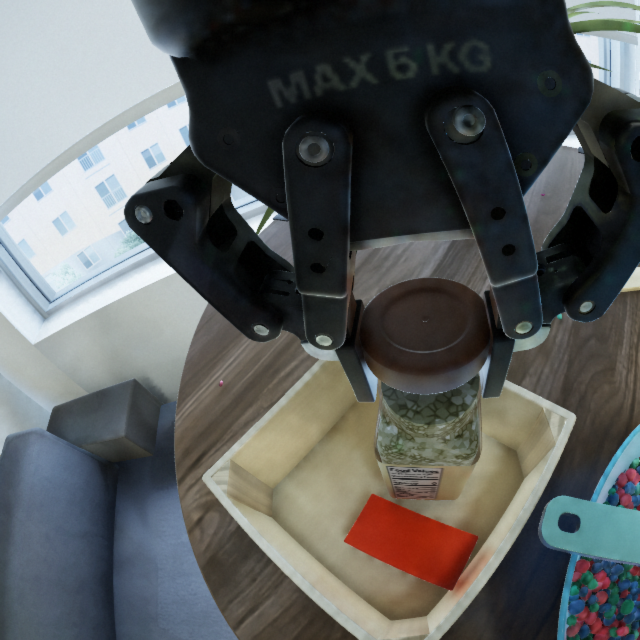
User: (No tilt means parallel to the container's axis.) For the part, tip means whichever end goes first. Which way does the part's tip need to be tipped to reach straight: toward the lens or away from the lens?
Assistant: Away from the lens, by 4°.
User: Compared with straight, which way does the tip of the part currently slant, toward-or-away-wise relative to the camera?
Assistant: Toward the camera
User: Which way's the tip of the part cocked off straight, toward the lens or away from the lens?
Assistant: Toward
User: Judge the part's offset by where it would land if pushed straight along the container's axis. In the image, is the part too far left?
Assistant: Yes
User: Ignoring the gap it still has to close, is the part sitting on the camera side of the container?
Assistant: No
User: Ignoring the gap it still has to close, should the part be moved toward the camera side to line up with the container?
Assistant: Yes
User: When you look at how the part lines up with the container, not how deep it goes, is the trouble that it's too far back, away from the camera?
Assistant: Yes
